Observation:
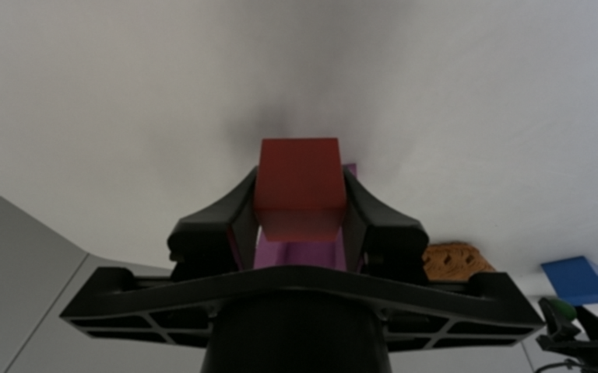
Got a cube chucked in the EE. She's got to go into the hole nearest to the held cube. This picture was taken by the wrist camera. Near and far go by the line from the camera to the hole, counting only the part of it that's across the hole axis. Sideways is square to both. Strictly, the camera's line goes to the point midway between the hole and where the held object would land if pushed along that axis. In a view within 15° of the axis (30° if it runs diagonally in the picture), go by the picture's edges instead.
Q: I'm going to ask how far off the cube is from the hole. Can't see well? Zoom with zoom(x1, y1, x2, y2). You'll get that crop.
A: zoom(230, 130, 390, 290)
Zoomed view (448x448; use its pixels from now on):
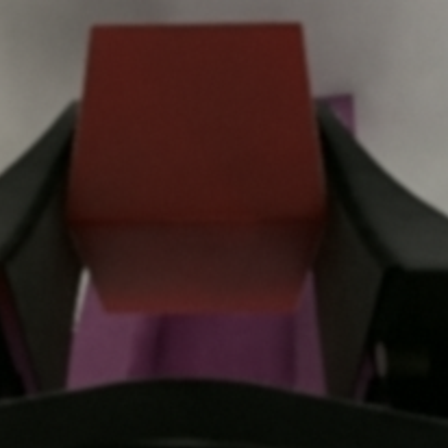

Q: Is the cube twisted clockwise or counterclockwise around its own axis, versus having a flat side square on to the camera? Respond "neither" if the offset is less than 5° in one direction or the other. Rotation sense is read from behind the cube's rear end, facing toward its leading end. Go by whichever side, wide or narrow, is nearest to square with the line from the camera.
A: neither

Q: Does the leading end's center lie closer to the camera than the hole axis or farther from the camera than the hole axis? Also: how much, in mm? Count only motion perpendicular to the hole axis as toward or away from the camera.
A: farther, 4 mm

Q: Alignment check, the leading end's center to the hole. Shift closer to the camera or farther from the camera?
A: closer

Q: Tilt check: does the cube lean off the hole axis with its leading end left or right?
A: left

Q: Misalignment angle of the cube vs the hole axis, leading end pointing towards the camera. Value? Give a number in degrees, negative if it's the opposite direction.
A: -11

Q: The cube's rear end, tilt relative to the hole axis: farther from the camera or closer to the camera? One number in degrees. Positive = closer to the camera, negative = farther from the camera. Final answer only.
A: 11

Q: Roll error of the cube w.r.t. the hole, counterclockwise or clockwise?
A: counterclockwise

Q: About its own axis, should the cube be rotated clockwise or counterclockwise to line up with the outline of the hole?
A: clockwise

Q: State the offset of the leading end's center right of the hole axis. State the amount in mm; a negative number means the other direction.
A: 6

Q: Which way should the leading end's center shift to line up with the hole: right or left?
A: left
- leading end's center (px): (199, 224)
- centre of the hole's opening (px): (214, 304)
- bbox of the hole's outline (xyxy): [124, 229, 296, 392]
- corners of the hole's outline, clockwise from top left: (151, 235), (296, 229), (294, 392), (124, 387)
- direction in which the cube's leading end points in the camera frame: [0.02, 0.55, 0.84]
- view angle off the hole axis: 30°
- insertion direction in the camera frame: [0.25, 0.62, 0.74]
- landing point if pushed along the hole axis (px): (226, 285)
